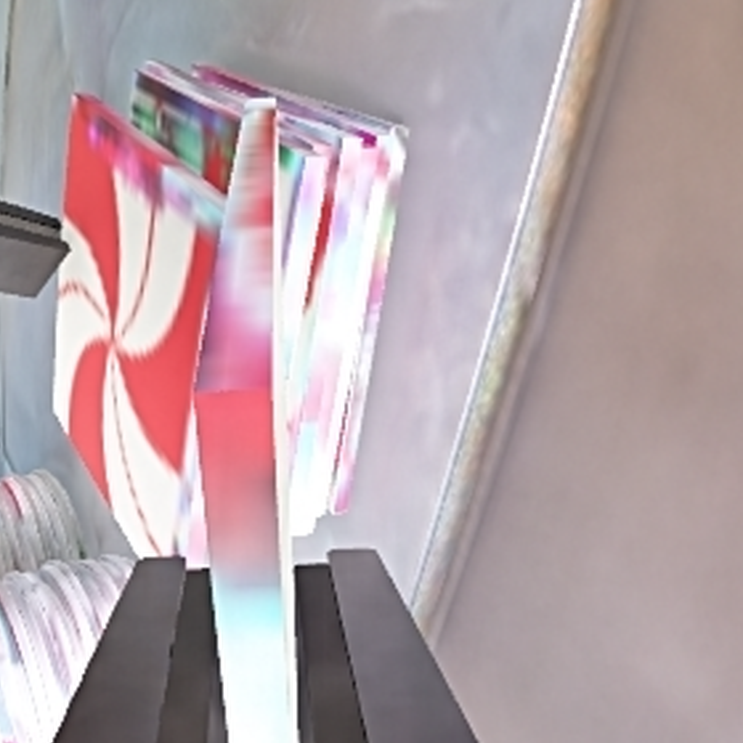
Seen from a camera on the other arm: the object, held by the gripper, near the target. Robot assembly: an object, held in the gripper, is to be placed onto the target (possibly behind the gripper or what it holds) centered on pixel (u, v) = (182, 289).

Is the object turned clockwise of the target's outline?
Yes.

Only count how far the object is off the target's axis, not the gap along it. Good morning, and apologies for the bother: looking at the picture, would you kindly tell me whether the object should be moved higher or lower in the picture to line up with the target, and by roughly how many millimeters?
Higher, by 11 mm

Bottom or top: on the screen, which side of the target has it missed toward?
bottom

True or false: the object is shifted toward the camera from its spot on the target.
True

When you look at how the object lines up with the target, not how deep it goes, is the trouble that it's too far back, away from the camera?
No
